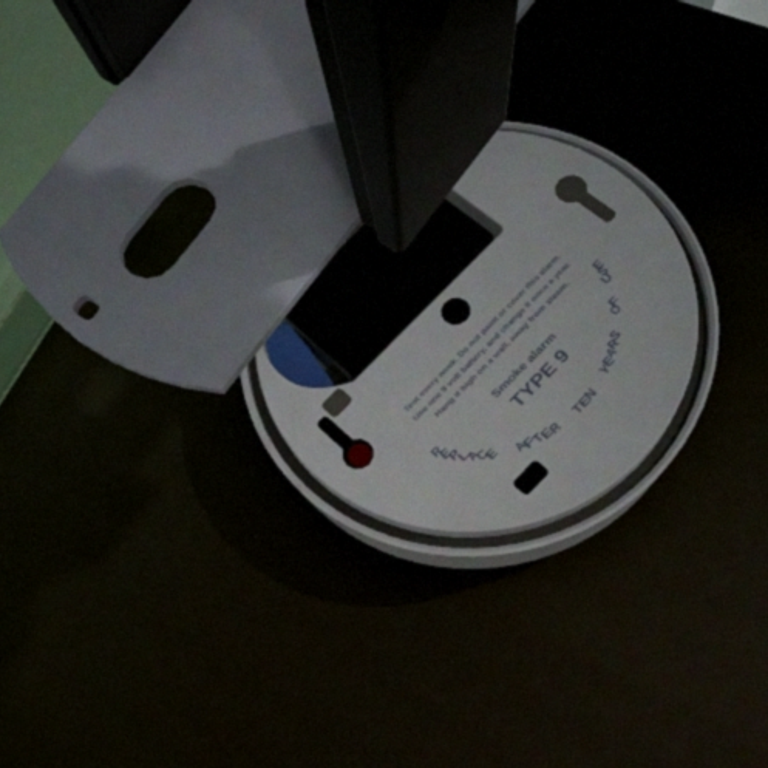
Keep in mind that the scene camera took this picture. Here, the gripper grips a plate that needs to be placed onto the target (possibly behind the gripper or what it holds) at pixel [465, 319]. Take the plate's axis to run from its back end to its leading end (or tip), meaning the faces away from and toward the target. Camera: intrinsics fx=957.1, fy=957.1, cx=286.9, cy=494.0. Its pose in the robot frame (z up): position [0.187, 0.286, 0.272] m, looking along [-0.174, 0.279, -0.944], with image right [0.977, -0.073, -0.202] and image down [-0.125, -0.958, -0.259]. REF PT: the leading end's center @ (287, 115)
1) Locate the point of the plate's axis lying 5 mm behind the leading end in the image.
(280, 92)
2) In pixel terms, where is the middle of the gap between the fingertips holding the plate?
(289, 92)
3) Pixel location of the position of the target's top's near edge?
(509, 530)
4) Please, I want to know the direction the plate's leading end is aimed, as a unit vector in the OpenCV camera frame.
[0.20, 0.26, 0.94]
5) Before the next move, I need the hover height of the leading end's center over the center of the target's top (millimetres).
75 mm
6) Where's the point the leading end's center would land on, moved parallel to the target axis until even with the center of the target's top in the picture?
(357, 334)
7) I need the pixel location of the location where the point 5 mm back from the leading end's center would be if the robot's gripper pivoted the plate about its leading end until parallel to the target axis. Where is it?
(280, 92)
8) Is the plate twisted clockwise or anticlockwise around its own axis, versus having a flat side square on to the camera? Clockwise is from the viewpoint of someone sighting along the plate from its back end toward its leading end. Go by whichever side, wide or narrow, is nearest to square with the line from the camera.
anticlockwise
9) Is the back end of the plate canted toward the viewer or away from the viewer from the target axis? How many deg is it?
away, 0.2 deg
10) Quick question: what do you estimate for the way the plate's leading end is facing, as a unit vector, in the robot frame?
[0.00, 0.00, -1.00]
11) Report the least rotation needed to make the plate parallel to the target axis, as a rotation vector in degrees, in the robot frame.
[0, 0, 0]
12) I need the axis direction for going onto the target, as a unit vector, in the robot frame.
[0.00, 0.00, -1.00]
